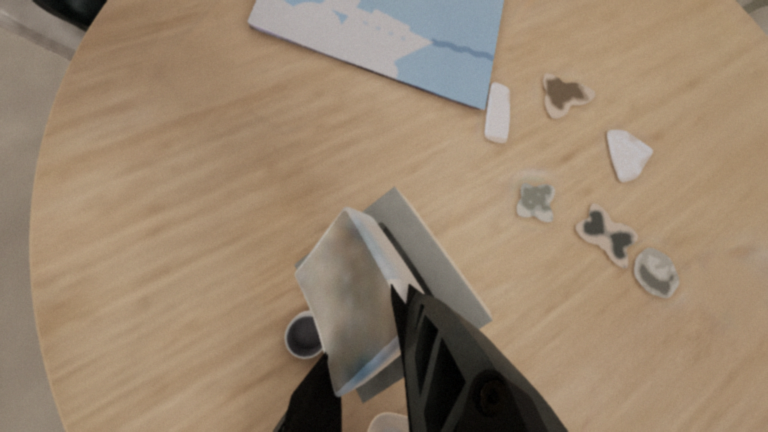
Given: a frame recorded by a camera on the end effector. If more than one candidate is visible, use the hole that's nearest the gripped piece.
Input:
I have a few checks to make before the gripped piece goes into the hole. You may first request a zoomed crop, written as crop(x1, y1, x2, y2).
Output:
crop(210, 120, 510, 420)
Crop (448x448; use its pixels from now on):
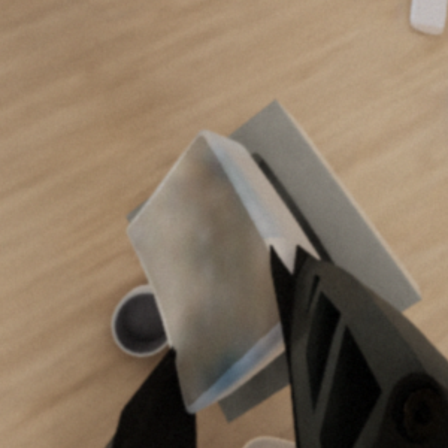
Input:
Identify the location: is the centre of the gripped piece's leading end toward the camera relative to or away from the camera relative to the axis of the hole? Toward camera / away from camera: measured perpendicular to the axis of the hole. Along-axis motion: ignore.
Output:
toward
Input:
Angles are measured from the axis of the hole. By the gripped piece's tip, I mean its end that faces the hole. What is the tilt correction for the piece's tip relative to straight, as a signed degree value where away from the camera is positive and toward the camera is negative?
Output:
+15°
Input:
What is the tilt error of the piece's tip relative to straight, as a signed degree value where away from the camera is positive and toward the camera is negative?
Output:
-15°
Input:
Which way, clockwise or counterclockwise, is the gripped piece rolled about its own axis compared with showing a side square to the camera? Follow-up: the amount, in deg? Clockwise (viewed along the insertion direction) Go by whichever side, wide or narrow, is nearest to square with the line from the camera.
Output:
counterclockwise, 34°
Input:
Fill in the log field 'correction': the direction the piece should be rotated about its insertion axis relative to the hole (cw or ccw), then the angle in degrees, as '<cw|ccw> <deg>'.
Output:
cw 3
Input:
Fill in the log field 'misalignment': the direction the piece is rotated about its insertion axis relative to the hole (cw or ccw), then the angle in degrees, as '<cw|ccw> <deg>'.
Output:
ccw 3
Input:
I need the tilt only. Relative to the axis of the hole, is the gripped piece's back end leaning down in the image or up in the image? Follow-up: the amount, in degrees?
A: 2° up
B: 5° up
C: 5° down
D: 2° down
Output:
B
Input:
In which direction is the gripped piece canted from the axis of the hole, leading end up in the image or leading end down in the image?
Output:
down
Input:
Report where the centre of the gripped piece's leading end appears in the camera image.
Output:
(237, 259)
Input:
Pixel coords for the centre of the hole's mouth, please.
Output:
(248, 254)
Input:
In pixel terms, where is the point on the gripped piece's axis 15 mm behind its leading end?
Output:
(207, 260)
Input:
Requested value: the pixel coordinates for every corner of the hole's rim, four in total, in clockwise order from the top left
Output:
(159, 223), (258, 148), (356, 293), (237, 371)
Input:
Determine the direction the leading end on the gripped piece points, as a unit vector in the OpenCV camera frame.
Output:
[0.57, 0.21, 0.80]
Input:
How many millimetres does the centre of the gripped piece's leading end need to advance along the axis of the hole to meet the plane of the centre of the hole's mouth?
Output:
23.5 mm
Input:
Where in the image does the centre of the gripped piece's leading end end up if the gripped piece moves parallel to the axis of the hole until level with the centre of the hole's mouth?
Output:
(260, 254)
